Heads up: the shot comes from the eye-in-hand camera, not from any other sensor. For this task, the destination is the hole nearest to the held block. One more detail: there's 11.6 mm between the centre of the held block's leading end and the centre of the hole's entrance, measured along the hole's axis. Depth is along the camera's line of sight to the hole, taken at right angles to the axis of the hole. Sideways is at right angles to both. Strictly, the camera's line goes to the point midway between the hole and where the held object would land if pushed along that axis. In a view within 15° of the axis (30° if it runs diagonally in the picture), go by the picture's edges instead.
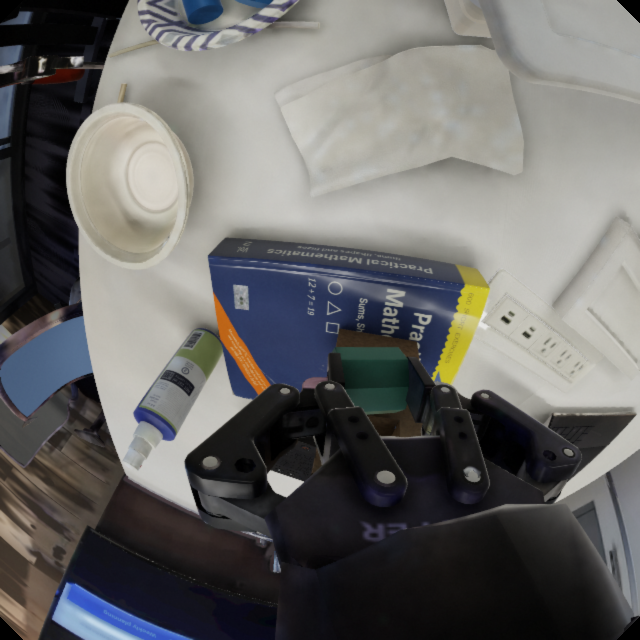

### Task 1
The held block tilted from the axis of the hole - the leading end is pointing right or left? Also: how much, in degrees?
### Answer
6° right
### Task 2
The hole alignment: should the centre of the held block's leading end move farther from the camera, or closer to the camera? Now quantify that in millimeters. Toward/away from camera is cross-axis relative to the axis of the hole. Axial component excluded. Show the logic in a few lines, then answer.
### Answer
Leading end at (361, 406), hole at (367, 440)
Gap along the axis ≈ 11.6 mm
Pushed straight in, it lands at (358, 417)
Its miss has a component of 19.5 px farther from the camera
Scale that way ≈ 1.29 px/mm
Offset = 19.5 / 1.29 = 15.1 mm
So: 15.1 mm closer
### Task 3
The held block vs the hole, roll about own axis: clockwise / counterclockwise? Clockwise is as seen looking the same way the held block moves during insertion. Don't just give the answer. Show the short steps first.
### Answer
Across its leading end, its midline runs from (330, 407) to (391, 405)
Matched to the hole, that would run from (330, 402) to (393, 410)
So it's rolled about 15° counterclockwise
So: counterclockwise
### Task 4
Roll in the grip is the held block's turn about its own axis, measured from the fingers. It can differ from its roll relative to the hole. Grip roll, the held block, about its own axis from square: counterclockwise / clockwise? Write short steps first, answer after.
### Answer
Across its leading end, its midline runs from (330, 407) to (391, 405)
Square in the fingers, that would run from (330, 405) to (392, 408)
So it's rolled about 8° counterclockwise
So: counterclockwise
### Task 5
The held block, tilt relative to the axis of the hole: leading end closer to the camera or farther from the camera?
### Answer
closer
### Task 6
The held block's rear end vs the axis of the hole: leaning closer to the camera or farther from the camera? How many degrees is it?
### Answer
15° farther
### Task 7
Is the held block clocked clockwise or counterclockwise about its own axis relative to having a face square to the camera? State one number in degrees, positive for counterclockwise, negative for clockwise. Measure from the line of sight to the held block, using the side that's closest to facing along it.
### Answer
+21
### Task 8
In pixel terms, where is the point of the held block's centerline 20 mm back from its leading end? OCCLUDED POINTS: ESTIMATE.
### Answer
(367, 379)
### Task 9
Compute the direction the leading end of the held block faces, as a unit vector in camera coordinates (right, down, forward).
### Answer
[-0.08, 0.93, 0.35]
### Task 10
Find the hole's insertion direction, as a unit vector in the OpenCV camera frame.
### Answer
[-0.09, 0.80, 0.60]
